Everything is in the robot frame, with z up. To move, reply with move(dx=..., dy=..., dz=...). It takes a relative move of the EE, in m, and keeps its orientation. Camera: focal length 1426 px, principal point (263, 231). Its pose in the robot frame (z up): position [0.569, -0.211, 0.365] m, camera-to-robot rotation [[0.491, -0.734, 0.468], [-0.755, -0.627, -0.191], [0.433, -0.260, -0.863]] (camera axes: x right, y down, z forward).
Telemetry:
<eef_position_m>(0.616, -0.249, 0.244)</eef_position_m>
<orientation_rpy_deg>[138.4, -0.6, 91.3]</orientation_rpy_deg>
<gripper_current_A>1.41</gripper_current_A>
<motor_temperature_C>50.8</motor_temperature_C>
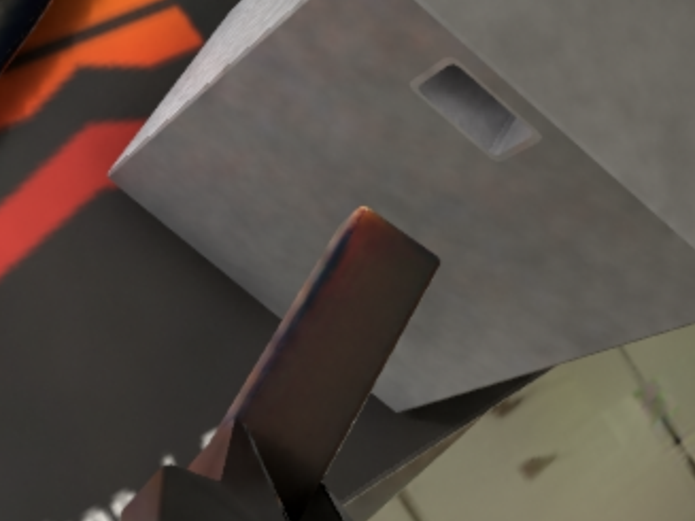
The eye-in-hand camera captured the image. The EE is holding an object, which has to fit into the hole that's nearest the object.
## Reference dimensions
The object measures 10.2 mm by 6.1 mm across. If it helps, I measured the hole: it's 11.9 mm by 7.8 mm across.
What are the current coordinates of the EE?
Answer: (0.616, -0.249, 0.244)
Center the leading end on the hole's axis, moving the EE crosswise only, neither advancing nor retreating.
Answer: move(dx=0.000, dy=0.000, dz=0.000)
